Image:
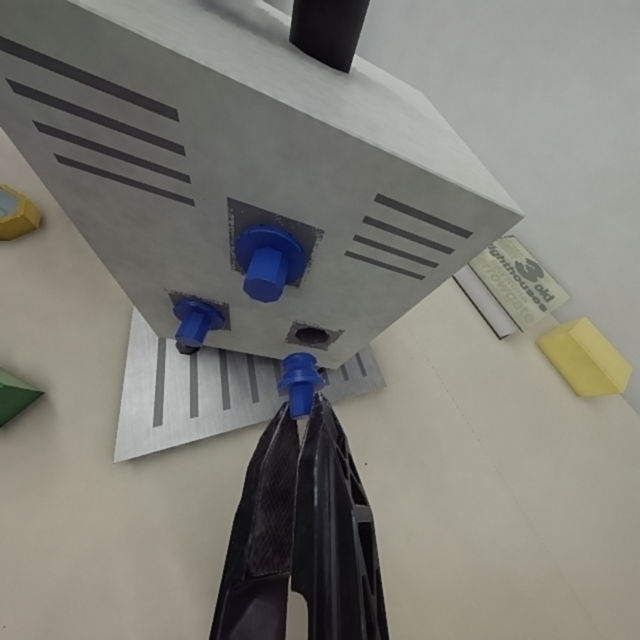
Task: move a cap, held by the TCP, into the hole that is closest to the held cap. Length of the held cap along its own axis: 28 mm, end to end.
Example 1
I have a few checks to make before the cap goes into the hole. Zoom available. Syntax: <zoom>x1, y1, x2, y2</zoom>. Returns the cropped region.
<zoom>230, 290, 360, 420</zoom>
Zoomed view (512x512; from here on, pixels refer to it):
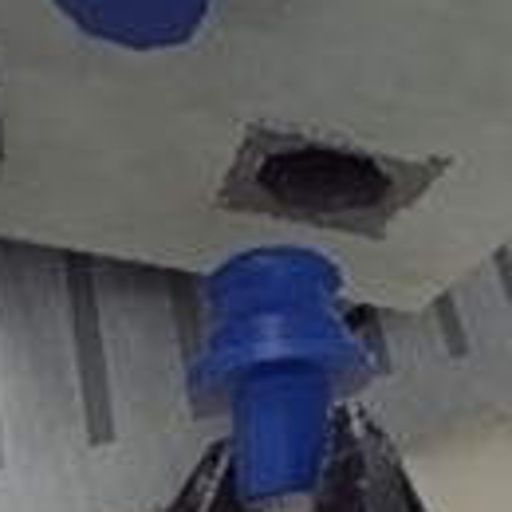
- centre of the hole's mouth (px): [323, 186]
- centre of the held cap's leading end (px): [272, 269]
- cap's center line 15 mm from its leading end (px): [281, 385]
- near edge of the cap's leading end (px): [273, 241]
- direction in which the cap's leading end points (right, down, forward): [-0.13, -0.82, 0.55]
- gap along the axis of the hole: 1.38 cm
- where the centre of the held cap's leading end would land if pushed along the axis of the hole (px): [284, 177]
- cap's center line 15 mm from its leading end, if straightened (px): [256, 386]
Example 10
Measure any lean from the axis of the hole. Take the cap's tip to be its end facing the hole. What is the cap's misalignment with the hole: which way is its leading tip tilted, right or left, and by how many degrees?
Left, 11.2 degrees
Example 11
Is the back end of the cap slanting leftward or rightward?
It slants rightward.
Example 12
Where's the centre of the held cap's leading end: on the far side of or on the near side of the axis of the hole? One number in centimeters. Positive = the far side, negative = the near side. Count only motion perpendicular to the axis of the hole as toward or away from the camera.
-0.14
